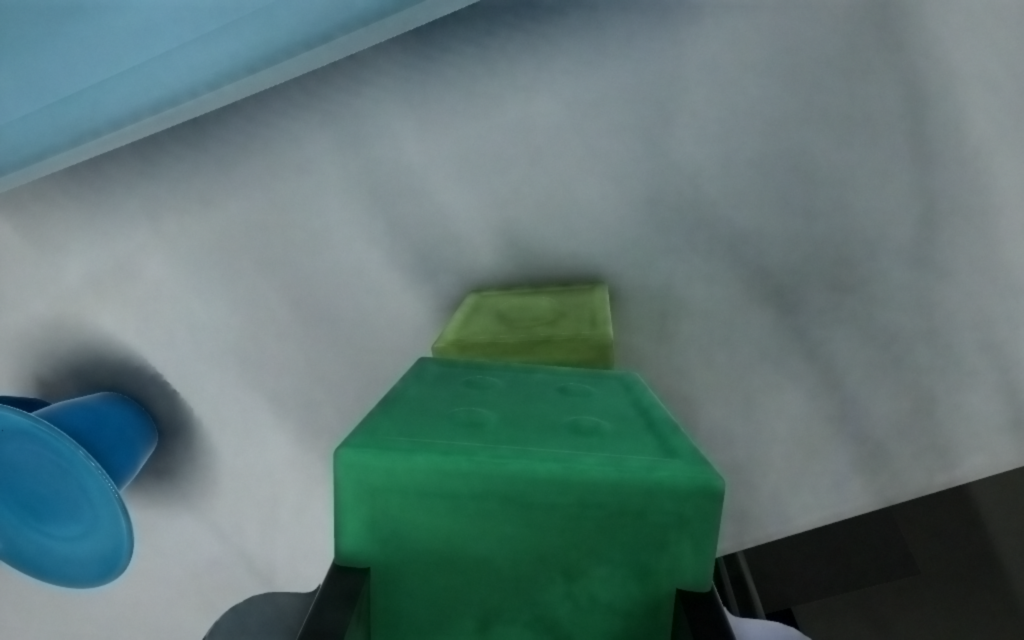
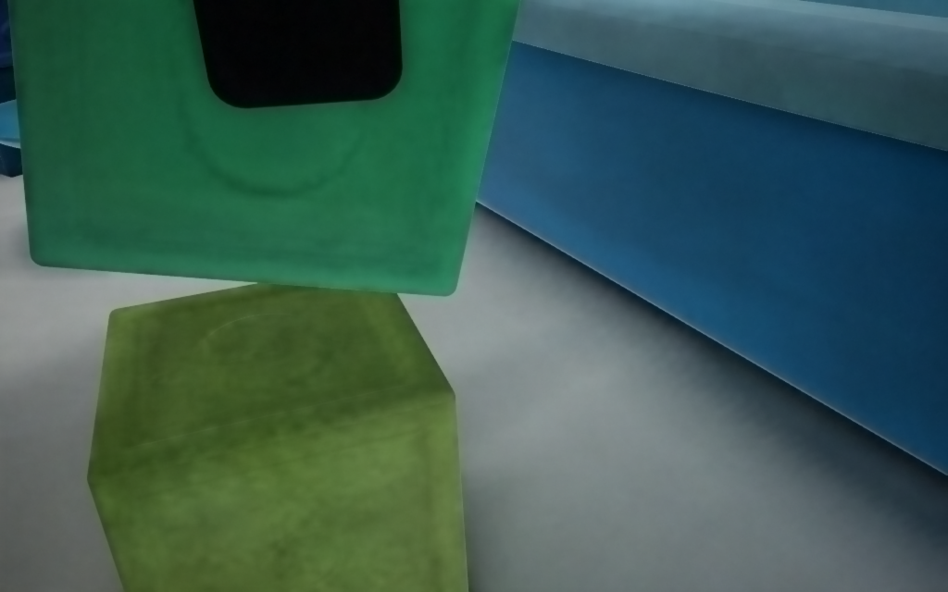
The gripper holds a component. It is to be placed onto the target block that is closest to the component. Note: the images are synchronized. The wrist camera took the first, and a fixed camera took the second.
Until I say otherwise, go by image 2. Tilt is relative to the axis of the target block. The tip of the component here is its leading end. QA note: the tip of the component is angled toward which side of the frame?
Left

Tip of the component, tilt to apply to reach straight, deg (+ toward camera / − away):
7.7°

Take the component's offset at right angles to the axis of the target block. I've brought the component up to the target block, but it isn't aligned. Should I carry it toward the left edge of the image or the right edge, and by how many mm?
The left edge, 5.0 mm

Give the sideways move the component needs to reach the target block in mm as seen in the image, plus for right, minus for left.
-5.0 mm

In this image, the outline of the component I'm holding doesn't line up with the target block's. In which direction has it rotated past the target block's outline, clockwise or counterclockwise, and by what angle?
Clockwise, 9.5°.

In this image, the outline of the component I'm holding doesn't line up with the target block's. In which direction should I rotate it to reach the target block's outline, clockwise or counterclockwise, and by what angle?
Counterclockwise, 9.5°.

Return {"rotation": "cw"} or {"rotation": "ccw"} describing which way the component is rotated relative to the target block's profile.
{"rotation": "cw"}

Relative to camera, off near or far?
Near

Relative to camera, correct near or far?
Far

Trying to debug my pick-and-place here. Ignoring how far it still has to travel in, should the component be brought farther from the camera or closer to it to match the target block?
Farther
